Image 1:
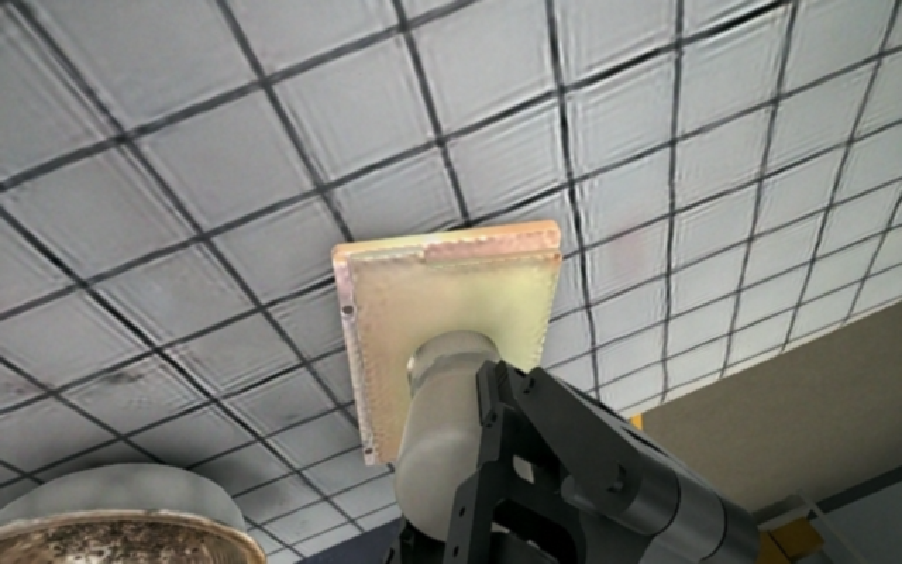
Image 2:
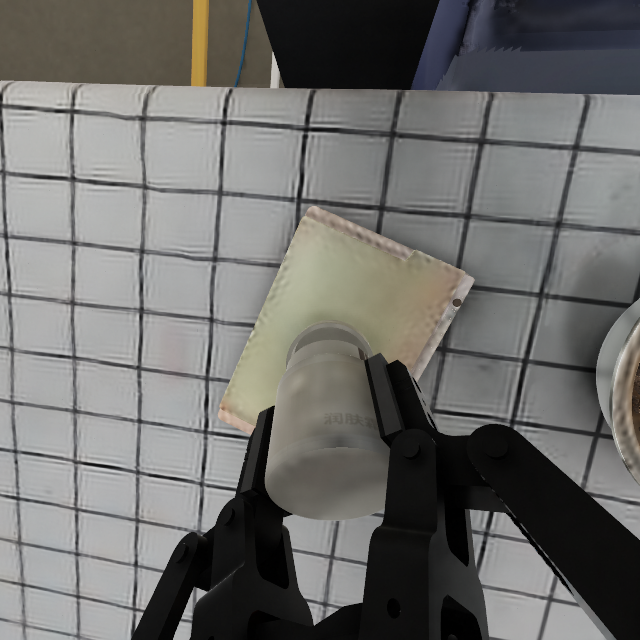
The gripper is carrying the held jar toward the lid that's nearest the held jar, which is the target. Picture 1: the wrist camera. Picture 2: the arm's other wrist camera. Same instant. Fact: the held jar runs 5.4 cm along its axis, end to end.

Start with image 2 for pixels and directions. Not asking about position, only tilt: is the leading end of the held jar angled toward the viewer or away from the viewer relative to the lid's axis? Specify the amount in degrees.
Toward, 24°

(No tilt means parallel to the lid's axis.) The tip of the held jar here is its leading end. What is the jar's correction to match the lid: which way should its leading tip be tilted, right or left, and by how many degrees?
Right, 10 degrees

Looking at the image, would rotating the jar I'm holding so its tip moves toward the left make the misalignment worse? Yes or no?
Yes

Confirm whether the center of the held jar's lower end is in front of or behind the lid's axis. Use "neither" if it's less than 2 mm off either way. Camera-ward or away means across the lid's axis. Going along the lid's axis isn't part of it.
neither
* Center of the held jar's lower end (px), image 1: (464, 402)
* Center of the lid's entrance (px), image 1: (459, 384)
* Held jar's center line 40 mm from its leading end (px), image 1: (463, 463)
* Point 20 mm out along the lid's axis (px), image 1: (471, 419)
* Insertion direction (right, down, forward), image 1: [-0.24, -0.58, 0.78]
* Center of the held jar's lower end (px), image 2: (329, 374)
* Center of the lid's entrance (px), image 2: (329, 367)
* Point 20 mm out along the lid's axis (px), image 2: (327, 380)
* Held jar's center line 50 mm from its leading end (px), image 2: (336, 478)
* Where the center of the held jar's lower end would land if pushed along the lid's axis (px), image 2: (330, 367)
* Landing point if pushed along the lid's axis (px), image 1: (458, 384)
